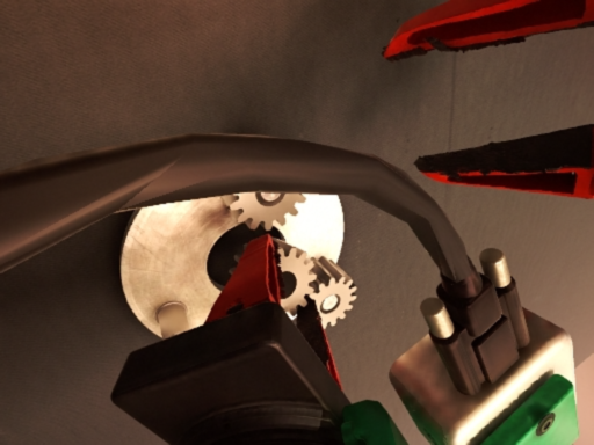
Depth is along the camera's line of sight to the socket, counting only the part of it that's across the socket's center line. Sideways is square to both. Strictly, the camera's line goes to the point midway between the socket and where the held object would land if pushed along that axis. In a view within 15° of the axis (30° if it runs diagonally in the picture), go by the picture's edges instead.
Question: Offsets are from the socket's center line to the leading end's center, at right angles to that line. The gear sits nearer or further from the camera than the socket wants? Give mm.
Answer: Further, 5 mm.
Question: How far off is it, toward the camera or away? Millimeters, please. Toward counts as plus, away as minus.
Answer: -5 mm
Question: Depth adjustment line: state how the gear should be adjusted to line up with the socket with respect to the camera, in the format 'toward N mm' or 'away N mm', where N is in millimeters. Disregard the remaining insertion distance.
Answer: toward 5 mm
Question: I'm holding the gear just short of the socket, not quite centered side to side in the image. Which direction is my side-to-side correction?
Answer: Leftward.
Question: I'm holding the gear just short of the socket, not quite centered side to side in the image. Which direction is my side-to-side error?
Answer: Rightward.
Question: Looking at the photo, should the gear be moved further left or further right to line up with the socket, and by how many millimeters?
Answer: Further left, 3 mm
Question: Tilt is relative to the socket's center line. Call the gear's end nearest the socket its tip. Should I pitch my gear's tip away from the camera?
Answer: No.
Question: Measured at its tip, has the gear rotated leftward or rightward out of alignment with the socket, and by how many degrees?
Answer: Leftward, 11°
